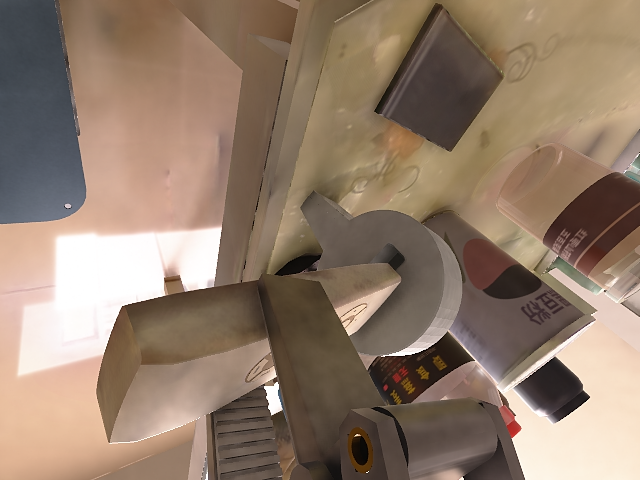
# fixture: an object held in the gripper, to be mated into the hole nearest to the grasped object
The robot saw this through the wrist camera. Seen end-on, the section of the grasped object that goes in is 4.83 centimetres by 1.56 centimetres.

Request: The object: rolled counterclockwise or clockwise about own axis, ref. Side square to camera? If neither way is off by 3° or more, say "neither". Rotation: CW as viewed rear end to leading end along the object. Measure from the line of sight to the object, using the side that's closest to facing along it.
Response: Counterclockwise
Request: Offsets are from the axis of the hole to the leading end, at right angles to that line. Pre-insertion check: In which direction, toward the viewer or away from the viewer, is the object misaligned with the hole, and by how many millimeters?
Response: Toward the viewer, 8.3 mm
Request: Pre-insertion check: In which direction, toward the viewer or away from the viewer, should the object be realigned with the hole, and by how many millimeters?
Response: Away from the viewer, 8.3 mm
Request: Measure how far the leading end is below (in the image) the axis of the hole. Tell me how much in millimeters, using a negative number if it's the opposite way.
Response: 10.7
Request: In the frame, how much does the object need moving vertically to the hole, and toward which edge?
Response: 10.7 mm, toward the top edge
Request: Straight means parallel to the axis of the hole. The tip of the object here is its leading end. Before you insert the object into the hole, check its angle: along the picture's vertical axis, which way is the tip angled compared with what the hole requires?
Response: Up
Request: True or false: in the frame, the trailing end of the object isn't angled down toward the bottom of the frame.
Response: False
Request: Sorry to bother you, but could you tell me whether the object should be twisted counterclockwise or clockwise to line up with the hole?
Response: Counterclockwise
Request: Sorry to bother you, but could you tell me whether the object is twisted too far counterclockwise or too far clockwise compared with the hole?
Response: Clockwise
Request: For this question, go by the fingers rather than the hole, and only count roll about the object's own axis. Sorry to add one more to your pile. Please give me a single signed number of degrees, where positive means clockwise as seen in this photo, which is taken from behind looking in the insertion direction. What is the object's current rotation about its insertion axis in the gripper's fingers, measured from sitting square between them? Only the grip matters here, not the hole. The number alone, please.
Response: 2
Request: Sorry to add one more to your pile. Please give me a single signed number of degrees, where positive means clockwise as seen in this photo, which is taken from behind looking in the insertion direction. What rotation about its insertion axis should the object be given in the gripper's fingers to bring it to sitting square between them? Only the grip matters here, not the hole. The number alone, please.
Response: -2
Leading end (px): [372, 298]
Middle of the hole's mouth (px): [370, 278]
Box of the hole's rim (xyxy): [338, 241, 406, 316]
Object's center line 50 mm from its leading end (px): [314, 318]
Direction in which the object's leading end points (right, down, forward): [0.66, -0.05, 0.75]
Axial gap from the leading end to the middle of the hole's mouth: 6.5 mm
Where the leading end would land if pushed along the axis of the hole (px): [377, 299]
